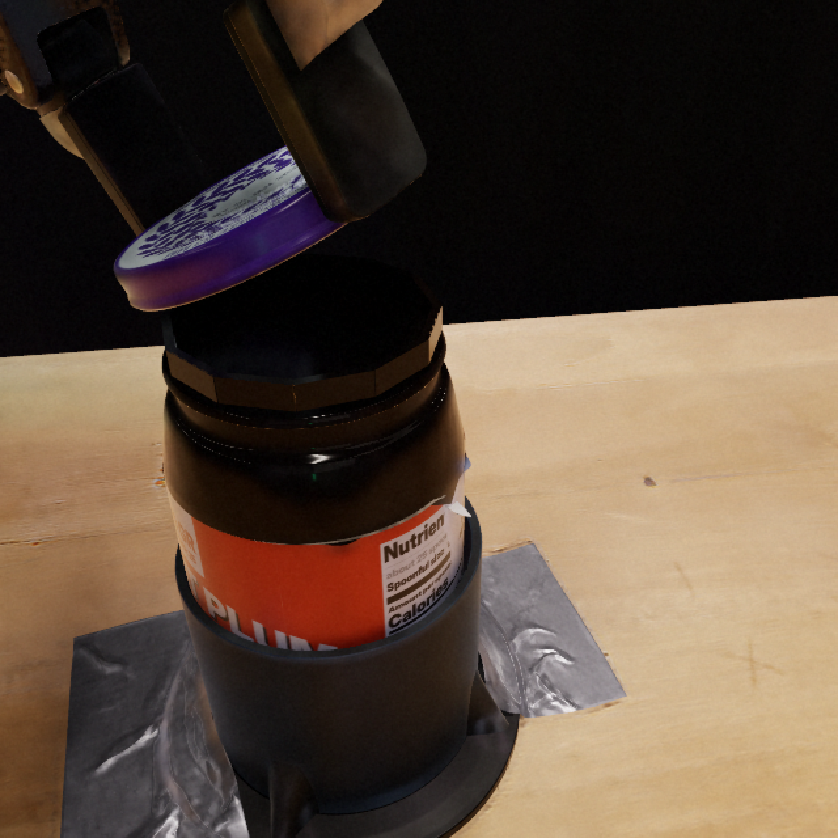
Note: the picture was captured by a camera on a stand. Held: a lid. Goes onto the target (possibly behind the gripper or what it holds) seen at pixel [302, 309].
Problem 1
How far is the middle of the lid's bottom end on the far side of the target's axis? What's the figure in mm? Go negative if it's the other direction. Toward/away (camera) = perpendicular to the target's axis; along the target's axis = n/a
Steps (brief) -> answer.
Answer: Bottom at (273, 222), target at (302, 309)
Gap along the axis ≈ 16.5 mm
Pushed straight on, it lands at (282, 294)
Its miss has a component of 17.1 px farther from the camera
Scale that way ≈ 2.05 px/mm
Offset = 17.1 / 2.05 = 8.3 mm
=> 8.3
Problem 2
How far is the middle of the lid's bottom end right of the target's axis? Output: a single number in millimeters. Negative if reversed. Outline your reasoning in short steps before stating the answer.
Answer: Bottom at (273, 222), target at (302, 309)
Gap along the axis ≈ 16.5 mm
Pushed straight on, it lands at (282, 294)
Its miss has a component of 18.2 px left
Scale that way ≈ 4.65 px/mm
Offset = 18.2 / 4.65 = 3.9 mm
=> -3.9
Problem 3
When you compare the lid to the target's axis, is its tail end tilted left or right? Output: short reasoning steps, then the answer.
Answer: Bottom at (273, 222)
10 mm back along its center line: (248, 178)
If it were straight, that would be at (268, 174)
The difference has a component of 19.7 px left
At about 5.01 px/mm, that's 19.7 / 5.01 = 3.9 mm
Its tail end leans asin(3.9 / 10) = 23° that way, so its bottom points right
=> left
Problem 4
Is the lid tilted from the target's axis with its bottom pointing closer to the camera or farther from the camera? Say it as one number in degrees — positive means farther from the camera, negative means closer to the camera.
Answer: -8
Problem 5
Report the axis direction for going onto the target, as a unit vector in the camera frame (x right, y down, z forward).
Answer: [0.01, 0.82, 0.57]
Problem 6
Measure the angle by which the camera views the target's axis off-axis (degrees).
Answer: 63°
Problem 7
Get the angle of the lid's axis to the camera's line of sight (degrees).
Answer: 79°
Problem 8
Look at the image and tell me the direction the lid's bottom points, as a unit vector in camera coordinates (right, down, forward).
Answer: [0.42, 0.77, 0.48]
